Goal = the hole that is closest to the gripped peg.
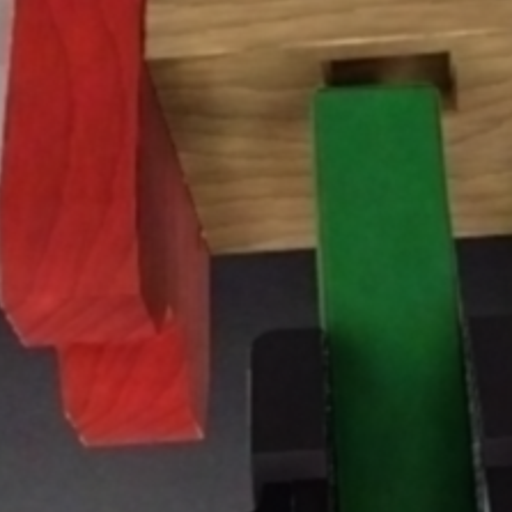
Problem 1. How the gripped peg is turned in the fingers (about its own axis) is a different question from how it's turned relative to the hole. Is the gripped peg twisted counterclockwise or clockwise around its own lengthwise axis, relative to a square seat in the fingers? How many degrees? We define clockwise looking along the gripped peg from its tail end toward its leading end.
3 degrees clockwise
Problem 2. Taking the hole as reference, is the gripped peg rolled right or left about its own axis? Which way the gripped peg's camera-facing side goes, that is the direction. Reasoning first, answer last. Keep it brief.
Across its leading end, its midline runs from [310, 109] to [434, 103]
Matched to the hole, that would run from [310, 111] to [434, 101]
So it's rolled about 5° right
So: Right
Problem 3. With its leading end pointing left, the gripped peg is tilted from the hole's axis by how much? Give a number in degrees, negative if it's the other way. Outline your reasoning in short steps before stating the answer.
Leading end at [372, 106]
30 mm back along its center line: [392, 361]
If it were straight, that would be at [388, 353]
The difference has a component of 2.6 px right
At about 9.05 px/mm, that's 2.6 / 9.05 = 0.3 mm
Its tail end leans asin(0.3 / 30) = 1° that way, so its leading end points left
So: 1
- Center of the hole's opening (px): [391, 88]
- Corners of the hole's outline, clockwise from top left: [323, 61], [452, 52], [455, 113], [333, 122]
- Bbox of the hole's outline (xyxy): [323, 52, 455, 122]
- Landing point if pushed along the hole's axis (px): [370, 80]
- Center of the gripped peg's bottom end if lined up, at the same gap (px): [392, 113]
